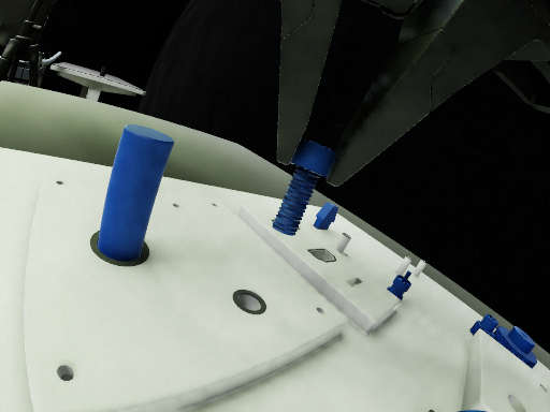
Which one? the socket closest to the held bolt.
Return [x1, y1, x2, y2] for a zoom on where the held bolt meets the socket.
[150, 110, 420, 380]
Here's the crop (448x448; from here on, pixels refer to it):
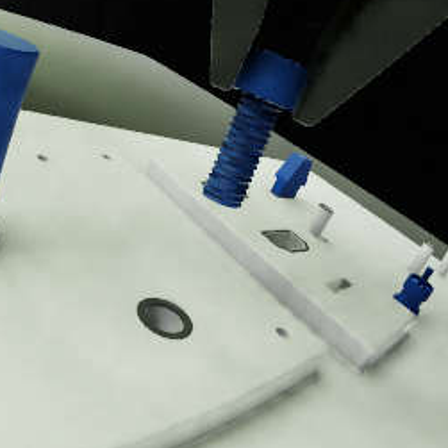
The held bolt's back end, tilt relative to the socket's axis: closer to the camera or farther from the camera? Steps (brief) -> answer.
If it were straight, the held bolt would be seen about 71° from end-on
It's seen about 77° from end-on
Its back end leans 77 - 71 = 6° farther from the camera, so its bottom points closer to the camera
So: Farther
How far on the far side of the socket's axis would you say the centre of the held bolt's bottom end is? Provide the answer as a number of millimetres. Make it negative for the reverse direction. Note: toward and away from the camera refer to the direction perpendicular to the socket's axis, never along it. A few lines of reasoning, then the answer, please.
Bottom at (220, 199), socket at (165, 317)
Gap along the axis ≈ 28.0 mm
Pushed straight in, it lands at (164, 307)
Its miss has a component of 8.3 px farther from the camera
Scale that way ≈ 2.68 px/mm
Offset = 8.3 / 2.68 = 3.1 mm
So: 3.1
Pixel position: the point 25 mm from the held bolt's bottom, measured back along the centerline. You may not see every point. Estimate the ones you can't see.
(272, 76)
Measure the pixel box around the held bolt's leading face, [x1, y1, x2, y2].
[201, 189, 240, 208]
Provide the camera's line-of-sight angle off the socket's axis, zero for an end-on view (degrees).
54°
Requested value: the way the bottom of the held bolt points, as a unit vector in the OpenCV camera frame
[-0.38, 0.91, 0.16]
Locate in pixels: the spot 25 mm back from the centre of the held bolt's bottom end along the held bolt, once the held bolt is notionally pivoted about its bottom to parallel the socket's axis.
(281, 79)
